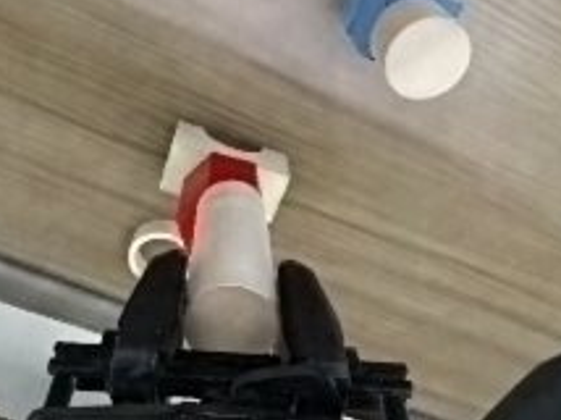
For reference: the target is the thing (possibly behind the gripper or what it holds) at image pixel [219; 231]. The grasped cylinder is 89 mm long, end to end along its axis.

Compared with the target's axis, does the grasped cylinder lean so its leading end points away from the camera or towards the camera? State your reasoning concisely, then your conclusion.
Leading end at (231, 211)
50 mm back along its center line: (229, 265)
If it were straight, that would be at (228, 283)
The difference has a component of 16.4 px towards the camera
At about 2.18 px/mm, that's 16.4 / 2.18 = 7.5 mm
Its rear end leans asin(7.5 / 50) = 9° that way, so its leading end points away from the camera
So: away
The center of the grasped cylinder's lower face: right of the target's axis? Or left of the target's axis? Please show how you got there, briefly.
Leading end at (231, 211), target at (219, 231)
Gap along the axis ≈ 4.8 mm
Pushed straight on, it lands at (231, 205)
Its miss has a component of 10.4 px right
Scale that way ≈ 2.23 px/mm
Offset = 10.4 / 2.23 = 4.7 mm
So: right
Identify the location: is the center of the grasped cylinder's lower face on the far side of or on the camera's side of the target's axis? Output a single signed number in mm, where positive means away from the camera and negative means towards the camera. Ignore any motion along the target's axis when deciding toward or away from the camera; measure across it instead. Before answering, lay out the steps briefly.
Leading end at (231, 211), target at (219, 231)
Gap along the axis ≈ 4.8 mm
Pushed straight on, it lands at (231, 205)
Its miss has a component of 26.1 px towards the camera
Scale that way ≈ 1.88 px/mm
Offset = 26.1 / 1.88 = 13.9 mm
So: -13.9
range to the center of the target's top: 26.7 cm
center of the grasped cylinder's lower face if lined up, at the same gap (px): (219, 237)
